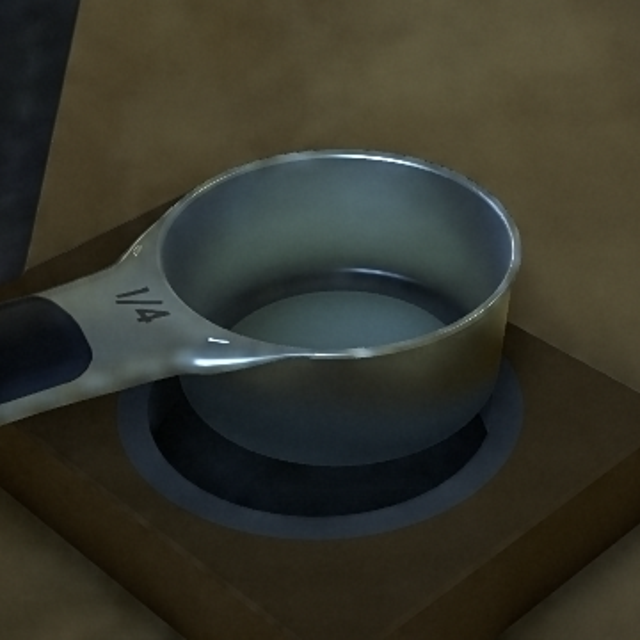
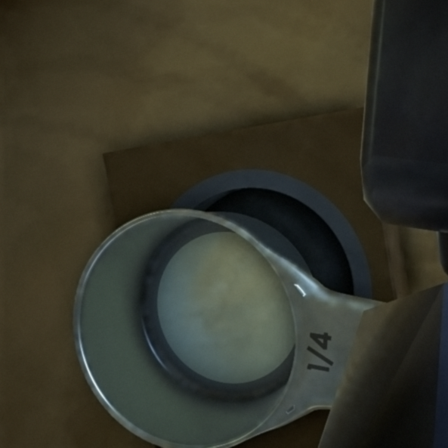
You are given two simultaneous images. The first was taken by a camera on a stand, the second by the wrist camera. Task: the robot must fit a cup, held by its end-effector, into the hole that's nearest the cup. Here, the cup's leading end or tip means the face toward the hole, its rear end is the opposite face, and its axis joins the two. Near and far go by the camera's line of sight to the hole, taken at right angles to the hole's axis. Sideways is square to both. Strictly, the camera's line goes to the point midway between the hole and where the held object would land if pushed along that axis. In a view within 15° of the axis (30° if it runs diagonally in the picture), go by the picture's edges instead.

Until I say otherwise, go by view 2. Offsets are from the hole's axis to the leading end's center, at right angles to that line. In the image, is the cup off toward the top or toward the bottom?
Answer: Bottom
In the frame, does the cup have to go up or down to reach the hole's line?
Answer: It has to go up in the frame.
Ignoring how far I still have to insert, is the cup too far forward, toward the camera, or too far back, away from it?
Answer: It's too far back.
